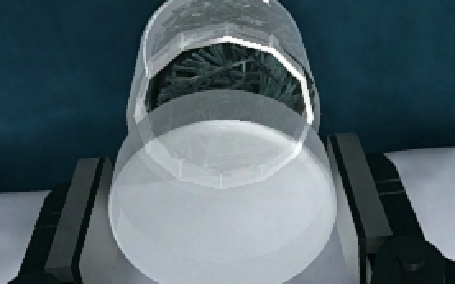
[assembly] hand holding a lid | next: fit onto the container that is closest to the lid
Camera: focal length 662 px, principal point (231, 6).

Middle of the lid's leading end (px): (222, 181)
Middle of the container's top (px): (224, 116)
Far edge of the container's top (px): (226, 188)
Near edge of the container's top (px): (221, 37)
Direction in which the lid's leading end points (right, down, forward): [-0.03, -0.42, 0.91]
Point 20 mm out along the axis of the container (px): (226, 163)
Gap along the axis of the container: 15.4 mm
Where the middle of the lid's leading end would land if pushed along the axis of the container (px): (221, 145)
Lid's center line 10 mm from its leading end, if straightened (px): (223, 208)
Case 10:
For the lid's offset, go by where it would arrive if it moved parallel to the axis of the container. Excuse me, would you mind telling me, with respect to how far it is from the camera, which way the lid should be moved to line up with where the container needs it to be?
Nearer the camera
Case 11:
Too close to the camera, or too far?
Too far.
